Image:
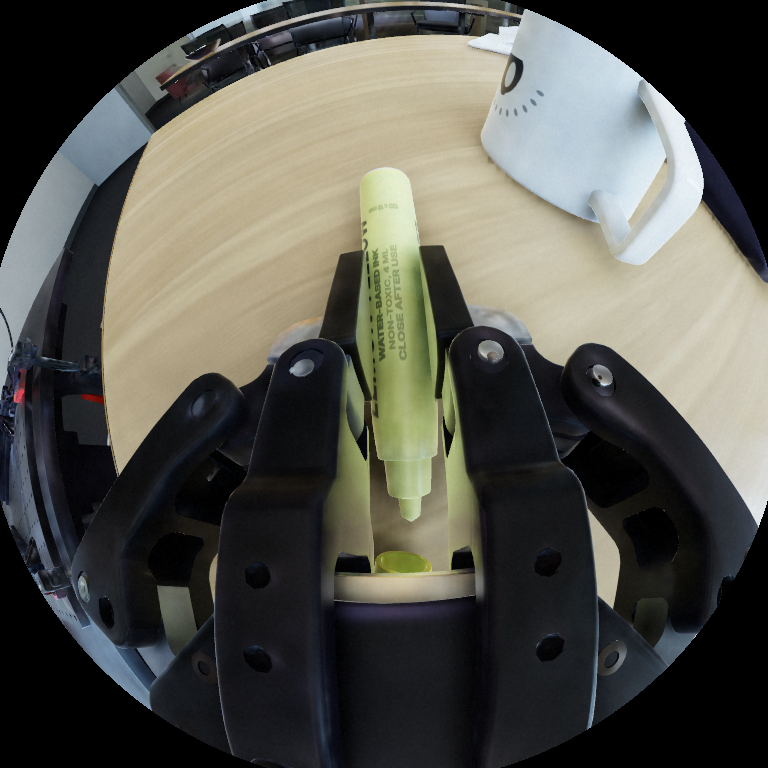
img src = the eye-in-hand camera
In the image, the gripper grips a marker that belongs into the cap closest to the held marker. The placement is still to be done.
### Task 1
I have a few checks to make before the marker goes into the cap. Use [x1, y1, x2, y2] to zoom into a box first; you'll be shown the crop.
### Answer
[330, 390, 540, 600]
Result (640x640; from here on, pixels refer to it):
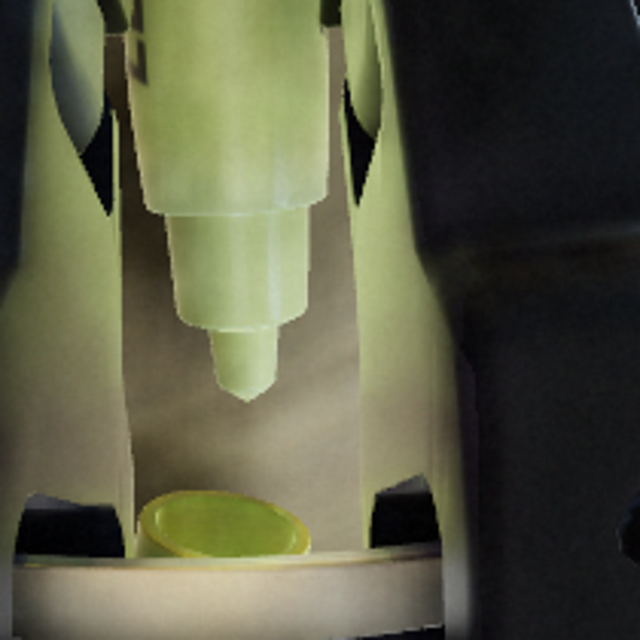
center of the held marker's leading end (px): x=247, y=401
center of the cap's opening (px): x=225, y=525
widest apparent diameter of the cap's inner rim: 140 px
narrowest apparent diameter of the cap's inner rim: 61 px
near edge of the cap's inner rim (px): x=219, y=557
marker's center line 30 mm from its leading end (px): x=228, y=78
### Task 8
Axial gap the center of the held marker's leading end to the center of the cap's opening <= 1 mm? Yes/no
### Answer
no
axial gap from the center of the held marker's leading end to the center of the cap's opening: 11.7 mm
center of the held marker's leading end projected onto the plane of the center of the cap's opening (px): x=226, y=510
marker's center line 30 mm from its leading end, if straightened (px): x=296, y=81
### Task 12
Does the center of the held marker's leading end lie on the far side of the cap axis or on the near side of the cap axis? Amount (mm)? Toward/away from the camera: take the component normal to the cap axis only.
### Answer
far side, 3.2 mm
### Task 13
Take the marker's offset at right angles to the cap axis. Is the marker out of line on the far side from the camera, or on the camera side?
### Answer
On the far side from the camera, 3.2 mm.
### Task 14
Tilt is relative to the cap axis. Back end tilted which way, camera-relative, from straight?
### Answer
Toward the camera.
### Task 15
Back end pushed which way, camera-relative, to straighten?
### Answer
Away from the camera.
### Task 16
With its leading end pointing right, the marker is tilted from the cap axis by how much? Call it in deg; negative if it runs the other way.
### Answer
12
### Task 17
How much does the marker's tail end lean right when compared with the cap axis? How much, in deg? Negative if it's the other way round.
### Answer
-12
